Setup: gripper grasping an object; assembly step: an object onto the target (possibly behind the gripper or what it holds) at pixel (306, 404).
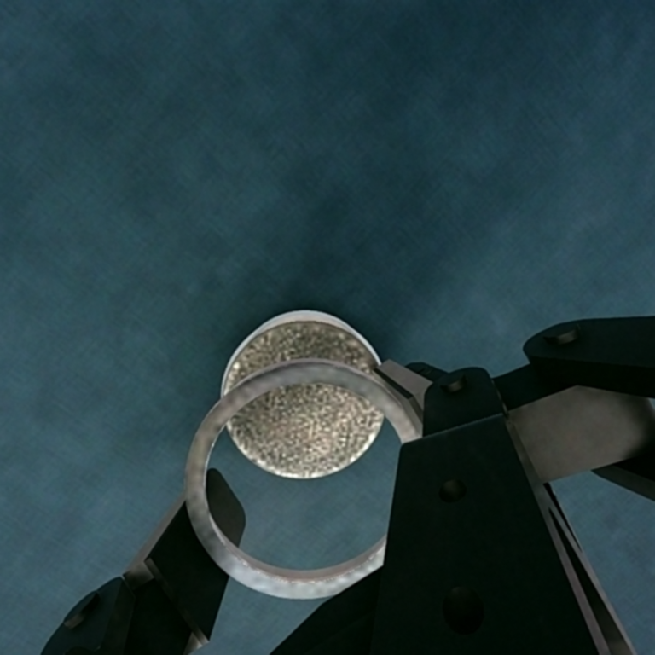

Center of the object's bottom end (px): x=309, y=467
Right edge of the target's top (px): x=387, y=399
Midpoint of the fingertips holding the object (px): x=308, y=444
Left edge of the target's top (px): x=220, y=408
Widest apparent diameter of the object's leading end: 223 px
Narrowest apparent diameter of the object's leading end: 213 px
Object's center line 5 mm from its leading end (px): x=309, y=477
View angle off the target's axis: 22.3°
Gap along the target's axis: 17.6 mm
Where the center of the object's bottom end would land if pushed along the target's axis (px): x=308, y=436
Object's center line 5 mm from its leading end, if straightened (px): x=309, y=479
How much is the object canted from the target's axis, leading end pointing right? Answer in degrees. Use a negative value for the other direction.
1.1
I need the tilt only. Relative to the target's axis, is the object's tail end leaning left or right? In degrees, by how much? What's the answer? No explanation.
1.1° left
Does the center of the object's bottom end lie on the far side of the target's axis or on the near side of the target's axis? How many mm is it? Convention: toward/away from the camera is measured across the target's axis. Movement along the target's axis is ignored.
11.6 mm to the far side
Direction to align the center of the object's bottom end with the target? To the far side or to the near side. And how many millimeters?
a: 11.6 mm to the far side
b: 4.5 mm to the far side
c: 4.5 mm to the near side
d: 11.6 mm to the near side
d
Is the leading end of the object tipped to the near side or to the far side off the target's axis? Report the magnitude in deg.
4.7° to the far side
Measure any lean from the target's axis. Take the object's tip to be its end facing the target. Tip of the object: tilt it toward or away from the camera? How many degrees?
Toward, 4.7°
